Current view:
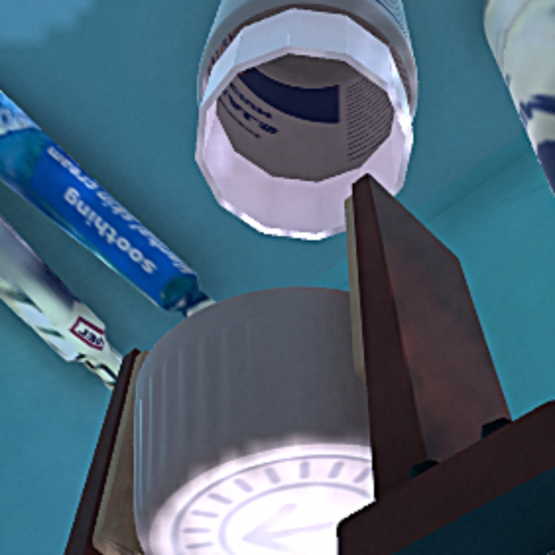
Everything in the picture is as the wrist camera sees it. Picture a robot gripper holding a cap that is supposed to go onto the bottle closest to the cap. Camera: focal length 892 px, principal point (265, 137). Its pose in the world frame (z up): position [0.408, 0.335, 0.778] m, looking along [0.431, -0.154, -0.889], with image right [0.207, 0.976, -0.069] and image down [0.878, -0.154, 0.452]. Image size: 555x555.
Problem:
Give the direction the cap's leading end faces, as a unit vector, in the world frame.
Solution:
[-0.22, -0.11, -0.97]
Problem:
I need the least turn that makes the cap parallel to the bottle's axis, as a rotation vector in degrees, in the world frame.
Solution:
[7, -13, 0]
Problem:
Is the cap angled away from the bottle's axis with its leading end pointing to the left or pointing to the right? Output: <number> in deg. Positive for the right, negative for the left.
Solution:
-9
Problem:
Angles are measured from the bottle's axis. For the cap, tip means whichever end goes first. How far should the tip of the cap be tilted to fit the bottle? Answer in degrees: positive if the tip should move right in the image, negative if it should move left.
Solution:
+9°
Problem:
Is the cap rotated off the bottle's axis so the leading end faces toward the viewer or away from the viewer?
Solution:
Toward
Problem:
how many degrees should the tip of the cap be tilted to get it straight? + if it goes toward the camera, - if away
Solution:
-11°
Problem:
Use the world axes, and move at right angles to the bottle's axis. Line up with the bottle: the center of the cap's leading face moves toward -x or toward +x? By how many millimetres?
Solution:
21.6 mm -x
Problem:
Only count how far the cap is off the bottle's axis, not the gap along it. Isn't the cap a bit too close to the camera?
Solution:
No
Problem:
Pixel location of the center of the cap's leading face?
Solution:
(284, 386)
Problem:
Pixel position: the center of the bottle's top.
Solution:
(302, 147)
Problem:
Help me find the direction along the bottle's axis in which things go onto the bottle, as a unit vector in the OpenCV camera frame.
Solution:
[0.07, -0.45, 0.89]
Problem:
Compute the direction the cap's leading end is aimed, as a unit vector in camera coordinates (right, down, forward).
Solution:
[-0.09, -0.61, 0.78]
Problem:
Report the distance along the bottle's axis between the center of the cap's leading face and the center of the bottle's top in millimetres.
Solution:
39.0 mm
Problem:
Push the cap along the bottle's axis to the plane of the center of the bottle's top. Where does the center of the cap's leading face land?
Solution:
(294, 247)
